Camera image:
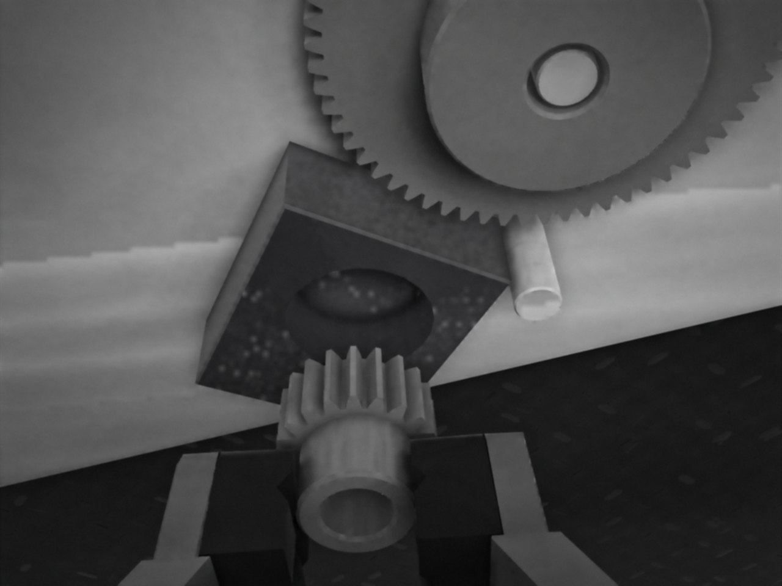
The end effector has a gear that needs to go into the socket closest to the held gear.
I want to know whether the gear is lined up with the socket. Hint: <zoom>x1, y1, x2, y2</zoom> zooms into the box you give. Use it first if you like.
<zoom>160, 146, 600, 586</zoom>
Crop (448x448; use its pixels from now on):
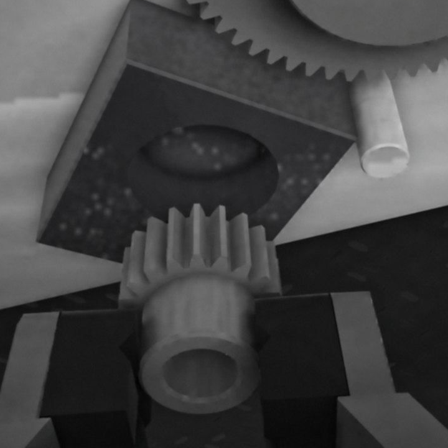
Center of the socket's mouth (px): (203, 178)
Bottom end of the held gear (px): (200, 264)
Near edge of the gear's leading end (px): (200, 203)
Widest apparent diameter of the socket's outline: 150 px
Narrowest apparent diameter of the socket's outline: 101 px
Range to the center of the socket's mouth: 12.7 cm
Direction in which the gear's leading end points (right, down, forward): [-0.04, -0.57, 0.82]
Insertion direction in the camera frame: [-0.04, -0.72, 0.70]
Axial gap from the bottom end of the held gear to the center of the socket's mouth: 16.7 mm
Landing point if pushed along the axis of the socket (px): (200, 179)

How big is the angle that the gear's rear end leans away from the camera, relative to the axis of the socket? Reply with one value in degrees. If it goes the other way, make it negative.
-11

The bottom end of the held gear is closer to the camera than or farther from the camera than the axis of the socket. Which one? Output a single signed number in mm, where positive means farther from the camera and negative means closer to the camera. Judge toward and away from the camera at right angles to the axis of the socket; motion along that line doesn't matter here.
0.1

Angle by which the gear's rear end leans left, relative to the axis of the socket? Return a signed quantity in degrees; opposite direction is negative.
0
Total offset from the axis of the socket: 0.6 mm
